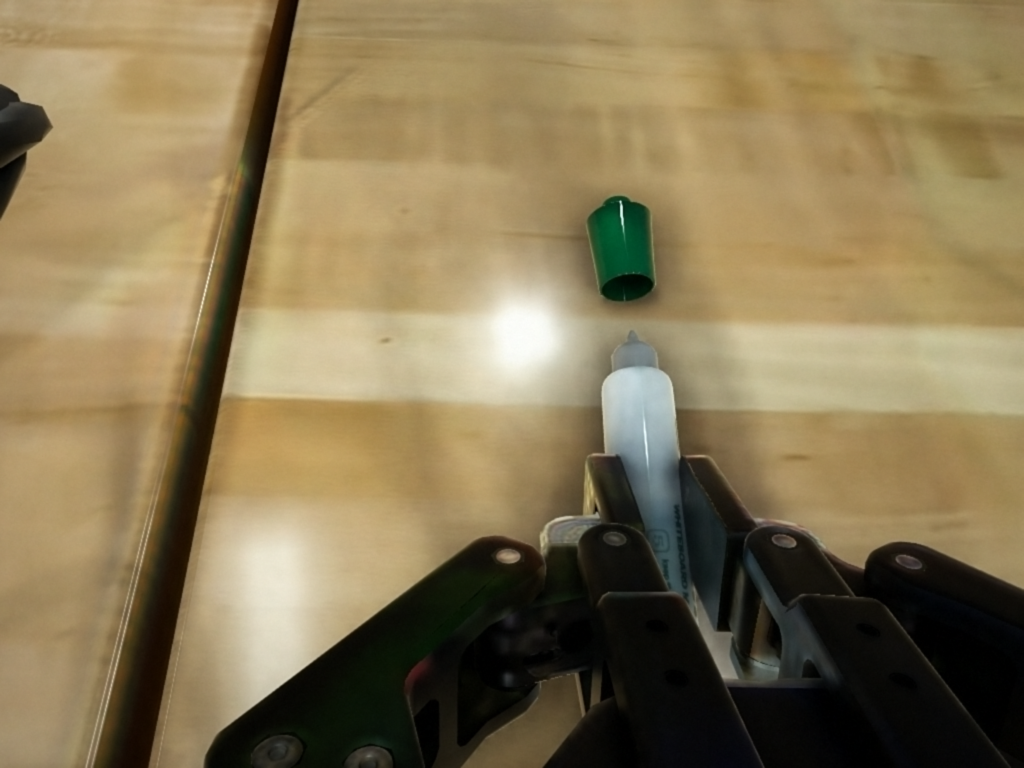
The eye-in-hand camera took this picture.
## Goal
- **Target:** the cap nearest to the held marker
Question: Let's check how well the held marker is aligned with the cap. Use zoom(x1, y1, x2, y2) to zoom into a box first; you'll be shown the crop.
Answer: zoom(480, 240, 750, 510)
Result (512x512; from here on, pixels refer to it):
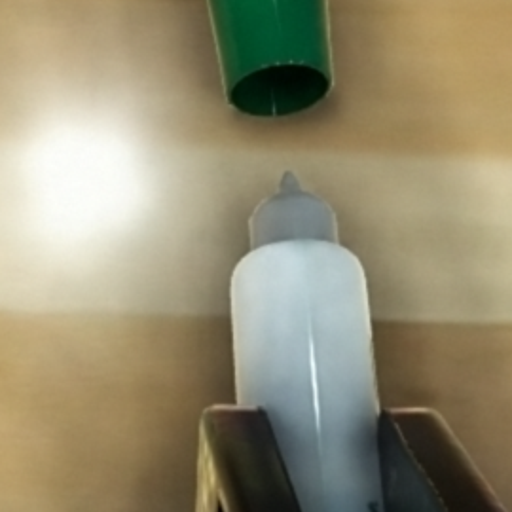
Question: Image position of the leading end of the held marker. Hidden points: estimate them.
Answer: (288, 173)
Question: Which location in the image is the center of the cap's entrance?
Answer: (279, 90)
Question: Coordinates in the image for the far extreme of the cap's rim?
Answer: (282, 114)
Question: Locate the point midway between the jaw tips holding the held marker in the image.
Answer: (312, 478)
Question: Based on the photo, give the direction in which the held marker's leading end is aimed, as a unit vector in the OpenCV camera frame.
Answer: [0.01, -0.88, 0.48]
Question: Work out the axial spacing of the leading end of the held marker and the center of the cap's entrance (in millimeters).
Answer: 12.0 mm
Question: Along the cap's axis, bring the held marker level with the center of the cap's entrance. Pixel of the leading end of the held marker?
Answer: (278, 98)
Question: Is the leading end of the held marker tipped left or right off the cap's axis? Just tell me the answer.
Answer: right
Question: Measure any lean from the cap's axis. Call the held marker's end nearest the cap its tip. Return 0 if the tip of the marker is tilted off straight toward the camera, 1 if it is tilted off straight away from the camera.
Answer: 1
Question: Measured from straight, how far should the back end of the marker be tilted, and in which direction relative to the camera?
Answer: 6°, away from the camera
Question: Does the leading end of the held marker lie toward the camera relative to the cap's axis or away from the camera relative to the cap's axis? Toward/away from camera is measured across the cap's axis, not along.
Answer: away
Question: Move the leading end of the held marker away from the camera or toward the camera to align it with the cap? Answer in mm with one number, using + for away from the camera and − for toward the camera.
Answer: -2.2
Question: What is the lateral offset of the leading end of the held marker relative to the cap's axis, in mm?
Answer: 2.2 mm
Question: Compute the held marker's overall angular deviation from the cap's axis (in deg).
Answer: 6 degrees
